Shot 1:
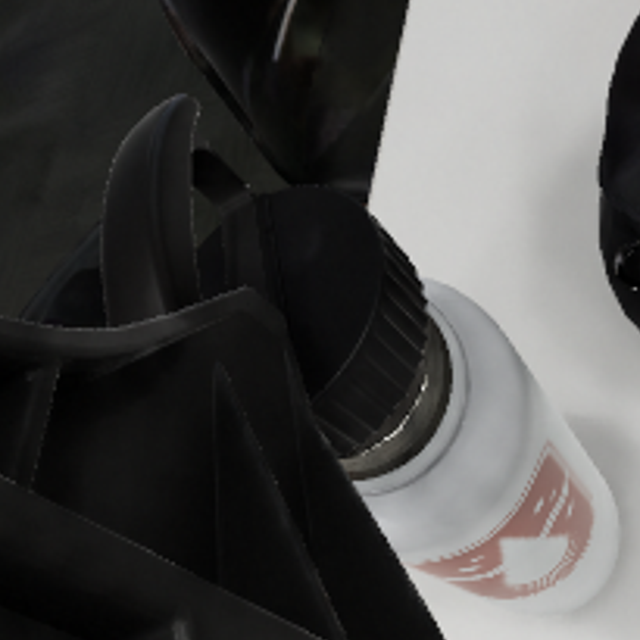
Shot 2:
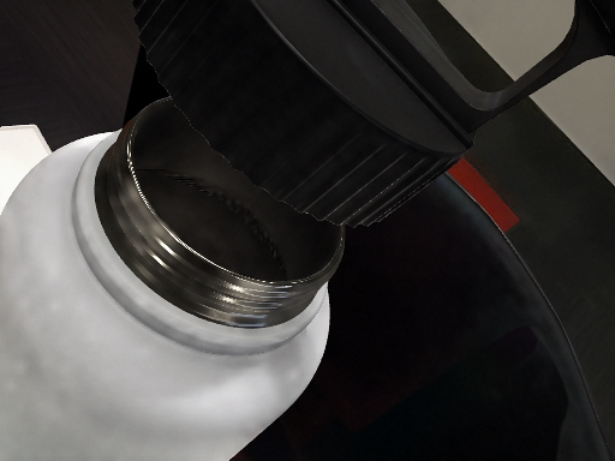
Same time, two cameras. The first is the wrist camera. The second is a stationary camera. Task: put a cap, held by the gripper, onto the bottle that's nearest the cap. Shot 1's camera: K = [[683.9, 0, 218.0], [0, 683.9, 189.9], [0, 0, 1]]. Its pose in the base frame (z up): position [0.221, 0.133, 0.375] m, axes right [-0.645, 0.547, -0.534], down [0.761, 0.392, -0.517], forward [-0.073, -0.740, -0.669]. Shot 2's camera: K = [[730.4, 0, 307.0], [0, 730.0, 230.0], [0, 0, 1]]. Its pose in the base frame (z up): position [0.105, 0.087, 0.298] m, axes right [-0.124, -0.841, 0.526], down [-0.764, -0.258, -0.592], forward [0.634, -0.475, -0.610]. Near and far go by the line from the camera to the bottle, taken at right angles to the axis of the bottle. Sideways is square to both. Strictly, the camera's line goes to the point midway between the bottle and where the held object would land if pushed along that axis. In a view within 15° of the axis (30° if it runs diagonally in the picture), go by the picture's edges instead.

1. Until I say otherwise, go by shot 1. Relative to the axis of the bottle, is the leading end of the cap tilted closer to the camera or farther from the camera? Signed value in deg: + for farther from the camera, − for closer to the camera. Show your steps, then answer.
If it were straight, the cap would be seen about 34° from end-on
It's seen about 43° from end-on
Its tail end leans 43 - 34 = 9° farther from the camera, so its leading end points closer to the camera
Answer: -9

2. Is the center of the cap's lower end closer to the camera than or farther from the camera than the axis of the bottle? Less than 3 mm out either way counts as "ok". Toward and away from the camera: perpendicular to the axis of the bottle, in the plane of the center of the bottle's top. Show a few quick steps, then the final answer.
Shot 1: leading end at [308, 340], bottle at [334, 361]
Shot 2: leading end at [277, 90], bottle at [244, 182]
Let g be the gap along the axis, d the offset away from shot 1's camera, and s the offset downward in shot 1
s ≈ 0.1 mm
In shot 1 it looks 8.5 mm out along the axis: 0.53 g + 0.85 d = 8.5
In shot 2 it looks 19.3 mm out along the axis: 0.79 g + 0.31 d + 0.53 s = 19.3
Solving: g = 27.1 mm, d = -6.9 mm
Answer: Closer

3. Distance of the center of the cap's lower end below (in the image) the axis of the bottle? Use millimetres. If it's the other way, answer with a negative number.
0.1

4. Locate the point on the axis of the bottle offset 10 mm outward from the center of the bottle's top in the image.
[319, 349]

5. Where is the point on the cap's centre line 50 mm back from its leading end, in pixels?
[185, 242]

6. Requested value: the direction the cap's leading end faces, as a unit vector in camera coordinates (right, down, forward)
[0.62, 0.56, 0.54]

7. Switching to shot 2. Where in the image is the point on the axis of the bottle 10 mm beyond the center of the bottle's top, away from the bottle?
[265, 154]

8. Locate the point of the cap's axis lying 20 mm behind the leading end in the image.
[343, 22]

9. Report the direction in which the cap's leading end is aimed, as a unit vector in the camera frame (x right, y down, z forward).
[-0.65, 0.56, 0.52]

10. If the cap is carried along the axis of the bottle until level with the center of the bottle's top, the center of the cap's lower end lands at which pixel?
[218, 174]

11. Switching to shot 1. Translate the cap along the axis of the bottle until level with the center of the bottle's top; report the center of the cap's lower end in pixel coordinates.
[349, 374]
